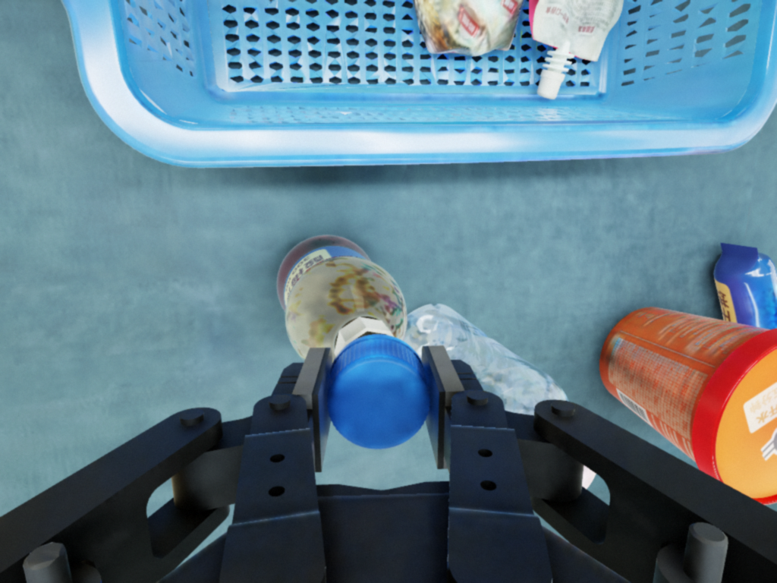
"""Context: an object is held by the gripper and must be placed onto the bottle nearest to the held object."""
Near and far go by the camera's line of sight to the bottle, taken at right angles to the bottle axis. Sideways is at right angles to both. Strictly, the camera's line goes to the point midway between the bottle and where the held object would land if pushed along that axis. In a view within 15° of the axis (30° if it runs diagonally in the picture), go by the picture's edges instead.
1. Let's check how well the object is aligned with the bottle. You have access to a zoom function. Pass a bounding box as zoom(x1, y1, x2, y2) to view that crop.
zoom(280, 260, 490, 470)
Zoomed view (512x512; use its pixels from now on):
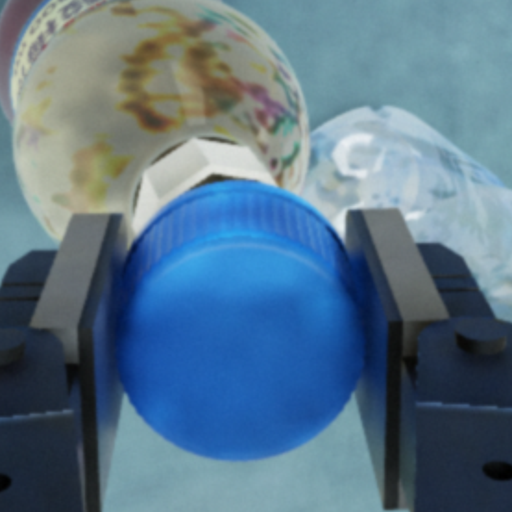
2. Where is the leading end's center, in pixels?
(237, 290)
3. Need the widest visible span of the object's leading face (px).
233 px
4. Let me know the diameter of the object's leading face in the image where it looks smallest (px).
215 px
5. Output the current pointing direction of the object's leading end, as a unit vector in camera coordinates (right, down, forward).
[-0.05, -0.23, 0.97]
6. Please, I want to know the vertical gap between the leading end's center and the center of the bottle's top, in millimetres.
30.7 mm
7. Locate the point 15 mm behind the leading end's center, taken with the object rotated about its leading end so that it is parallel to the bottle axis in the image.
(265, 340)
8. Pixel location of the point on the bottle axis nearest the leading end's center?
(272, 321)
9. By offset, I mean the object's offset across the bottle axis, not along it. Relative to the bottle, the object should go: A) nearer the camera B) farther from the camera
B
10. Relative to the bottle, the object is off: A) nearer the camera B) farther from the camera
A
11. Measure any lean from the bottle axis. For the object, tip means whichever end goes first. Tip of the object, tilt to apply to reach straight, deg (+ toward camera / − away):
6°
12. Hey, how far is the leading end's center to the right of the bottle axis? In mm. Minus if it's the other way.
-2.0
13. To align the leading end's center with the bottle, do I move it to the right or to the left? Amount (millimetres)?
Right, 2.0 mm
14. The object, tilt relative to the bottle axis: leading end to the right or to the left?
Right
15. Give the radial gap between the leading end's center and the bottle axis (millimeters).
6.9 mm
